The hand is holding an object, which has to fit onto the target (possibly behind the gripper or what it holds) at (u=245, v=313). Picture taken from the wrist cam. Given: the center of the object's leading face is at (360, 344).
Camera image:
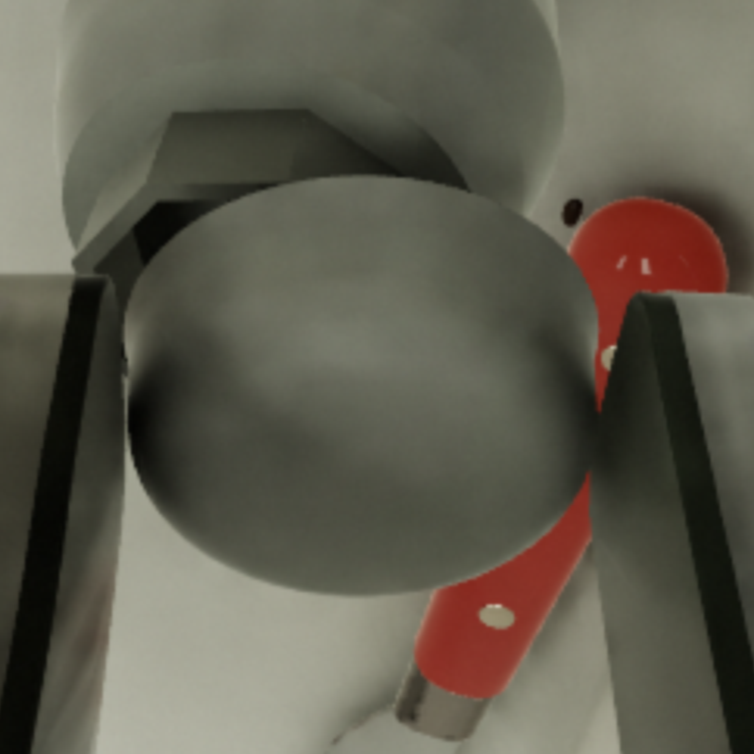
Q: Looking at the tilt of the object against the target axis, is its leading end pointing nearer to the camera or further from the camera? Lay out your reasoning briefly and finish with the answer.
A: If it were straight, the object would be seen about 47° from end-on
It's seen about 51° from end-on
Its back end leans 51 - 47 = 4° further from the camera, so its leading end points nearer to the camera
Answer: Nearer
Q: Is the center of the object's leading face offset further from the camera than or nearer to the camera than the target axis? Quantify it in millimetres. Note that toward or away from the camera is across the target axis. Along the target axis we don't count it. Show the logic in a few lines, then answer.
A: Leading end at (360, 344), target at (245, 313)
Gap along the axis ≈ 3.2 mm
Pushed straight on, it lands at (368, 308)
Its miss has a component of 34.6 px nearer to the camera
Scale that way ≈ 10.92 px/mm
Offset = 34.6 / 10.92 = 3.2 mm
Answer: Nearer, 3.2 mm
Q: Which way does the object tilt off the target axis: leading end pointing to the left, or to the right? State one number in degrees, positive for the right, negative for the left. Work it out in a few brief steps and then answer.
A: Leading end at (360, 344)
10 mm back along its center line: (363, 482)
If it were straight, that would be at (335, 471)
The difference has a component of 29.3 px to the right
At about 17.31 px/mm, that's 29.3 / 17.31 = 1.7 mm
Its back end leans asin(1.7 / 10) = 10° that way, so its leading end points to the left
Answer: -10
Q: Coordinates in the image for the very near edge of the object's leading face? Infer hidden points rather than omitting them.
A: (408, 178)
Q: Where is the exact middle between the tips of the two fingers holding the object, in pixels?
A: (366, 378)
